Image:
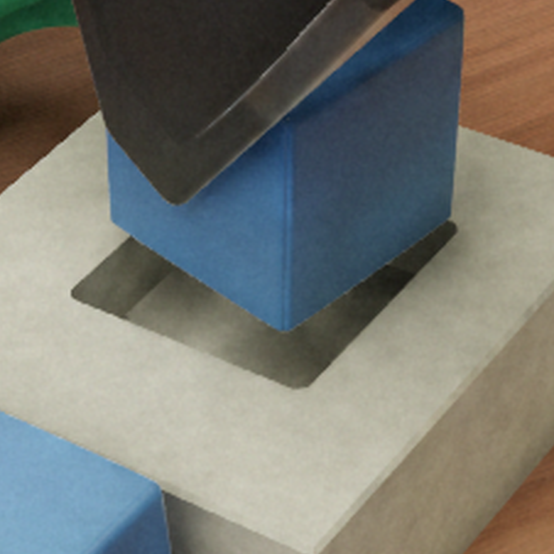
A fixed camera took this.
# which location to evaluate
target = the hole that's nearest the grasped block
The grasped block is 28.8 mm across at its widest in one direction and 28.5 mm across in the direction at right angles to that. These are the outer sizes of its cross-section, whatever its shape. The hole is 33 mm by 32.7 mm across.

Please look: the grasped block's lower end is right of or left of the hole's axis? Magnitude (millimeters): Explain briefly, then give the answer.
Leading end at (280, 220), hole at (265, 260)
Gap along the axis ≈ 3.0 mm
Pushed straight in, it lands at (282, 241)
Its miss has a component of 18.9 px right
Scale that way ≈ 8.72 px/mm
Offset = 18.9 / 8.72 = 2.2 mm
So: 2.2 mm right
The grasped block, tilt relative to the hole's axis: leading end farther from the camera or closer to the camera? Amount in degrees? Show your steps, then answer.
If it were straight, the grasped block would be seen about 52° from end-on
It's seen about 50° from end-on
Its upper end leans 52 - 50 = 2° closer to the camera, so its leading end points farther from the camera
So: 2° farther
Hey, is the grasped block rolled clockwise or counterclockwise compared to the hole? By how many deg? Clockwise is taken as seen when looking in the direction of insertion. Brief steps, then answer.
Across its leading end, its midline runs from (192, 166) to (373, 277)
Matched to the hole, that would run from (180, 175) to (385, 267)
So it's rolled about 9° clockwise
So: 9° clockwise
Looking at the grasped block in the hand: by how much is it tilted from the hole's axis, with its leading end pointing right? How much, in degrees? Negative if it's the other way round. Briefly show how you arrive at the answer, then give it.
Leading end at (280, 220)
10 mm back along its center line: (281, 152)
If it were straight, that would be at (274, 150)
The difference has a component of 7.1 px right
At about 8.93 px/mm, that's 7.1 / 8.93 = 0.8 mm
Its upper end leans asin(0.8 / 10) = 5° that way, so its leading end points left
So: -5
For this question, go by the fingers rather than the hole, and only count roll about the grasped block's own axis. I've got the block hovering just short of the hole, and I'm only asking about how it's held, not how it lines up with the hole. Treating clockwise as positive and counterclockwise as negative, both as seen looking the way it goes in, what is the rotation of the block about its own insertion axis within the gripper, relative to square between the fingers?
6°
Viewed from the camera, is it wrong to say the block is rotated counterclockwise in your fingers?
Yes
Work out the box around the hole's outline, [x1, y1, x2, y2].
[64, 143, 463, 393]
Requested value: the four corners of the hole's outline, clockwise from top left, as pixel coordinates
(64, 295), (231, 143), (463, 225), (302, 393)
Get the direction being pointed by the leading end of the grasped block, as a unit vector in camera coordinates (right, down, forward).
[0.01, 0.77, 0.64]
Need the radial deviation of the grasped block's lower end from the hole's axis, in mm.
3.9
